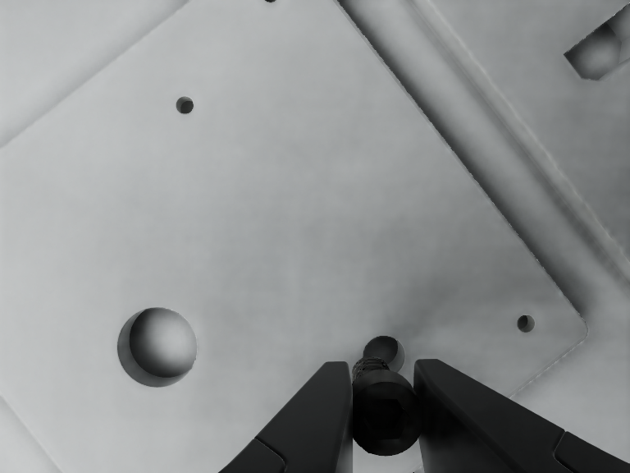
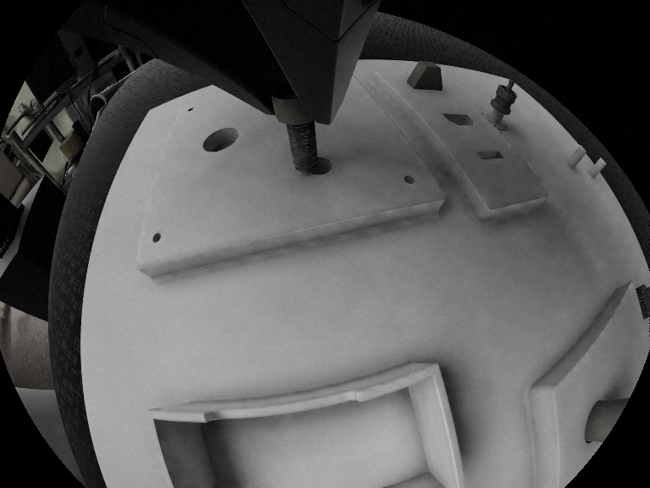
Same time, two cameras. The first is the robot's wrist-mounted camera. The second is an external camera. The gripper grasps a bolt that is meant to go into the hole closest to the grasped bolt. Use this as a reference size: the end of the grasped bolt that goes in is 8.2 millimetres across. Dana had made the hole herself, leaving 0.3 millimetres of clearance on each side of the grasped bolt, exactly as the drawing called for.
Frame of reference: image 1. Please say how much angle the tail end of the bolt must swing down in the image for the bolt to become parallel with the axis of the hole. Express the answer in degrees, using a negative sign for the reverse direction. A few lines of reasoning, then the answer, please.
Leading end at (370, 374)
20 mm back along its center line: (380, 403)
If it were straight, that would be at (381, 401)
The difference has a component of 2.4 px down in the image
At about 5.56 px/mm, that's 2.4 / 5.56 = 0.4 mm
Its tail end leans asin(0.4 / 20) = 1° that way, so its leading end points up in the image
Answer: -1

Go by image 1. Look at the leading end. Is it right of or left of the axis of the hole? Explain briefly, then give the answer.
Leading end at (370, 374), hole at (384, 356)
Gap along the axis ≈ 2.6 mm
Pushed straight in, it lands at (369, 371)
Its miss has a component of 14.8 px left
Scale that way ≈ 4.6 px/mm
Offset = 14.8 / 4.6 = 3.2 mm
Answer: left

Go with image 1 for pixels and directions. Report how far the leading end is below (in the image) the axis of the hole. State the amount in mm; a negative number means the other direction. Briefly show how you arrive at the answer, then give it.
Leading end at (370, 374), hole at (384, 356)
Gap along the axis ≈ 2.6 mm
Pushed straight in, it lands at (369, 371)
Its miss has a component of 14.8 px down in the image
Scale that way ≈ 4.6 px/mm
Offset = 14.8 / 4.6 = 3.2 mm
Answer: 3.2
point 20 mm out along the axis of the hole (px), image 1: (397, 379)
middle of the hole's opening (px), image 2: (319, 165)
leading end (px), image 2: (306, 163)
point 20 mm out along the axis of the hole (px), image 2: (316, 117)
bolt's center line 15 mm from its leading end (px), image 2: (301, 127)
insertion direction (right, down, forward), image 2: [0.03, 0.46, 0.89]
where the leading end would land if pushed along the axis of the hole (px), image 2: (306, 169)
